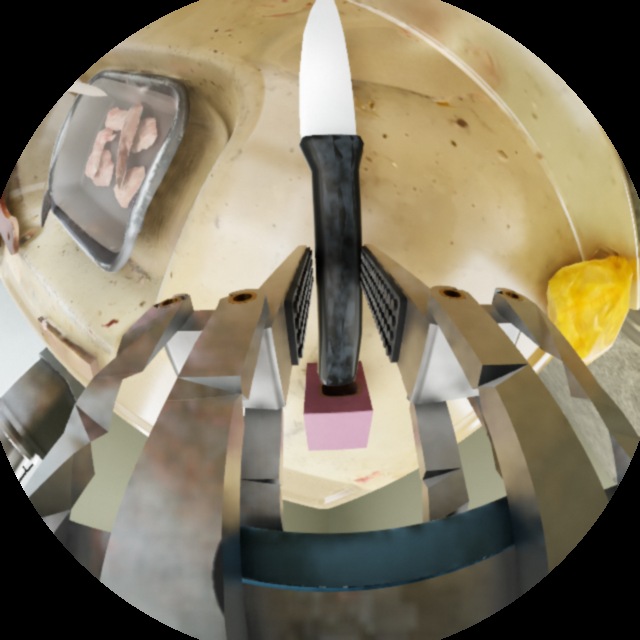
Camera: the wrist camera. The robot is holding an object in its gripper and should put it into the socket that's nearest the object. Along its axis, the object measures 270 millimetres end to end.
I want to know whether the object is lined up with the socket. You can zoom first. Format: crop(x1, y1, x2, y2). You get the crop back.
crop(240, 220, 460, 440)
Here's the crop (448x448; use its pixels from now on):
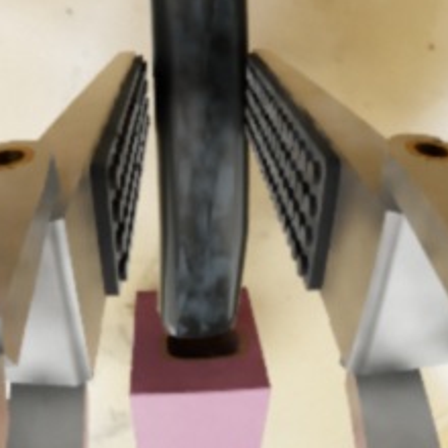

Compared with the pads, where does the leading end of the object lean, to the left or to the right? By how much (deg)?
0.0°

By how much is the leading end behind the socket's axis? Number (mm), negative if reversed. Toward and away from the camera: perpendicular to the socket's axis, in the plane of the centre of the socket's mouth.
-4.2

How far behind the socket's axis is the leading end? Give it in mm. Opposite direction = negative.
-4.2

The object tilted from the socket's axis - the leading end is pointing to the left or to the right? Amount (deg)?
left, 0.3°

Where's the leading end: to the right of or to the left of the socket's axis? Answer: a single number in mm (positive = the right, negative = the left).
-2.2

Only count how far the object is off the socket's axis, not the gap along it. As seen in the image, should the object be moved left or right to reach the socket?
Right

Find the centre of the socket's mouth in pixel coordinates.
(204, 343)

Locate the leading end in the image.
(197, 329)

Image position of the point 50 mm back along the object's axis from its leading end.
(198, 197)

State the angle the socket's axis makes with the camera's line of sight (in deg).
46.5°

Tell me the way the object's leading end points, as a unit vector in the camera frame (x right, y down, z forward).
[0.04, 0.88, 0.47]

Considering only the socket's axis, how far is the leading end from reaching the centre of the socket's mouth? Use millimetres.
10.3 mm

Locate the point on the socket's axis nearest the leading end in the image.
(204, 321)

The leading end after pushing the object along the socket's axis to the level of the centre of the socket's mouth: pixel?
(197, 351)

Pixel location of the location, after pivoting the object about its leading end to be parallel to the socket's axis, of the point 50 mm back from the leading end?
(197, 195)

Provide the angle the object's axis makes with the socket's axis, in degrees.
1.6°
